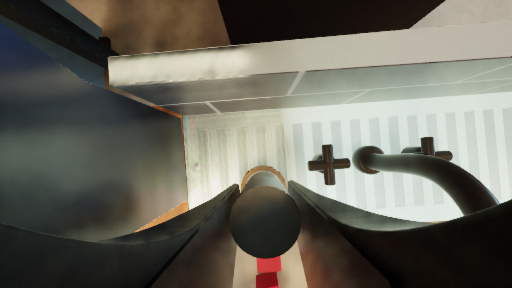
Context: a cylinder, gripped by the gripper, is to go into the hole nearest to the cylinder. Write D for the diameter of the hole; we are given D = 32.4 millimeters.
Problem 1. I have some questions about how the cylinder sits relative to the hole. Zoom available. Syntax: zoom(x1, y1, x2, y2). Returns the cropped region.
zoom(220, 120, 360, 260)
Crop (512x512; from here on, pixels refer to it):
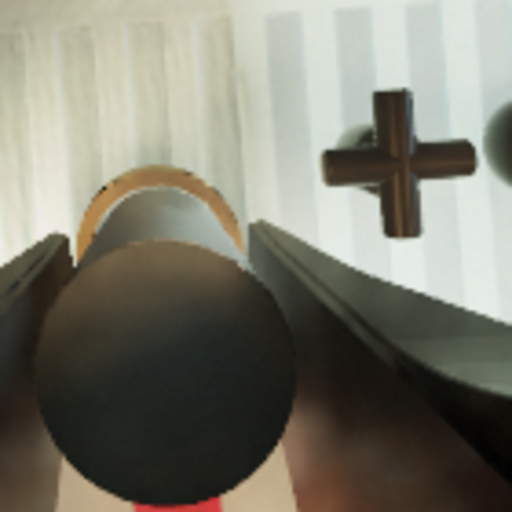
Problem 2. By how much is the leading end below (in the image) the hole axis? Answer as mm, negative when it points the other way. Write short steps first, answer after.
Leading end at (161, 251), hole at (159, 254)
Gap along the axis ≈ 9.1 mm
Pushed straight in, it lands at (159, 244)
Its miss has a component of 10.5 px up in the image
Scale that way ≈ 4.21 px/mm
Offset = 10.5 / 4.21 = 2.5 mm
Final answer: -2.5
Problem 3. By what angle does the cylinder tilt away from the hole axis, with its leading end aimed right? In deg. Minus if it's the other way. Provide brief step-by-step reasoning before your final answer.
Leading end at (161, 251)
50 mm back along its center line: (162, 298)
If it were straight, that would be at (171, 314)
The difference has a component of 9.5 px left
At about 6.23 px/mm, that's 9.5 / 6.23 = 1.5 mm
Its tail end leans asin(1.5 / 50) = 2° that way, so its leading end points right
Final answer: 2
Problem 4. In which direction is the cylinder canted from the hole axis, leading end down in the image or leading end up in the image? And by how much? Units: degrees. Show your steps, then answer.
Leading end at (161, 251)
50 mm back along its center line: (162, 298)
If it were straight, that would be at (171, 314)
The difference has a component of 15.8 px up in the image
At about 6.26 px/mm, that's 15.8 / 6.26 = 2.5 mm
Its tail end leans asin(2.5 / 50) = 3° that way, so its leading end points down in the image
Final answer: Down, 3°
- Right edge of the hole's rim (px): (229, 254)
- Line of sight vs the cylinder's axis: 8°
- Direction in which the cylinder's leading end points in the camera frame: [0.03, 0.07, 1.00]
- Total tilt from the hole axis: 3°
